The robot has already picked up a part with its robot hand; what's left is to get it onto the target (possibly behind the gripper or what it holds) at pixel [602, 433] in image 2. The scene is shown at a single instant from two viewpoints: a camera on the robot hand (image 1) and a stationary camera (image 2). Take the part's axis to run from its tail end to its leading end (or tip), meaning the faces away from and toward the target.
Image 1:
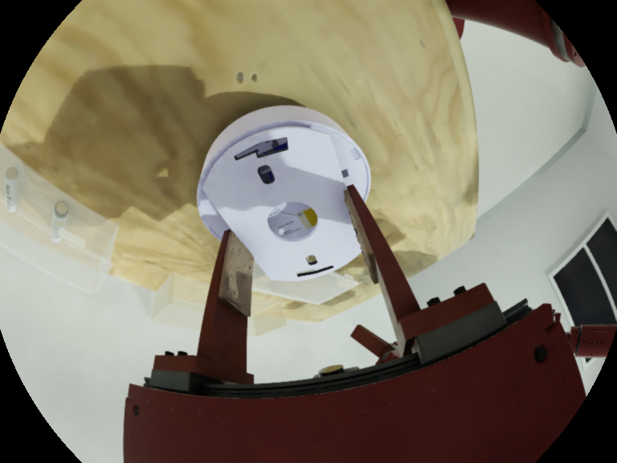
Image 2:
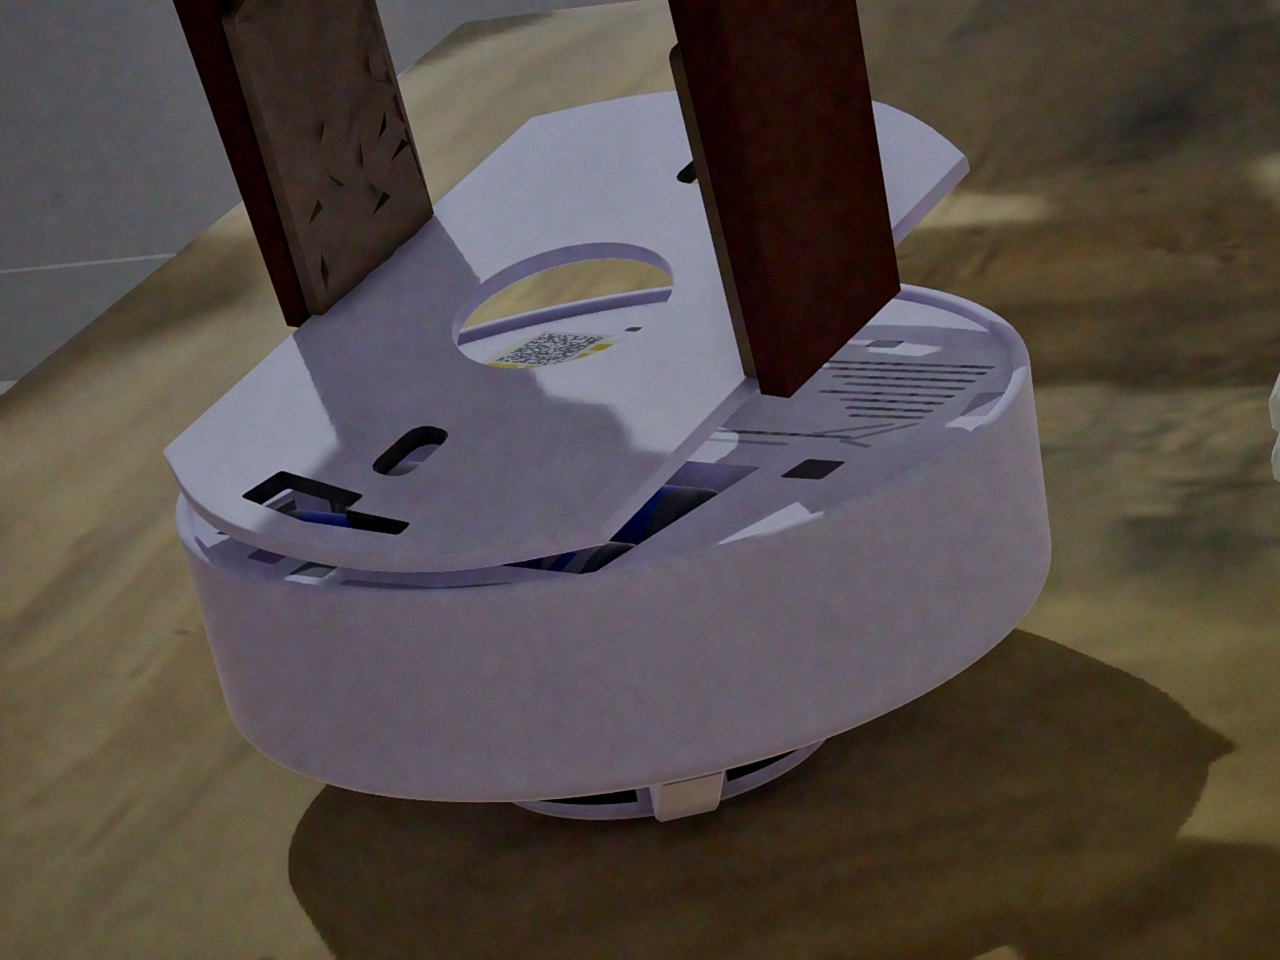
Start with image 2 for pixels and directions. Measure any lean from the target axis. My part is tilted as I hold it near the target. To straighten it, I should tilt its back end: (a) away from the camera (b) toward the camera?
a

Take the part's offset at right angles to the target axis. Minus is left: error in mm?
-0.8 mm

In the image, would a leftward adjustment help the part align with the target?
No

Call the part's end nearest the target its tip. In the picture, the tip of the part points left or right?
right

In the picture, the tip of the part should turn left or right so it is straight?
left

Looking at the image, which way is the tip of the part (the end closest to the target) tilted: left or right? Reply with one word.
right
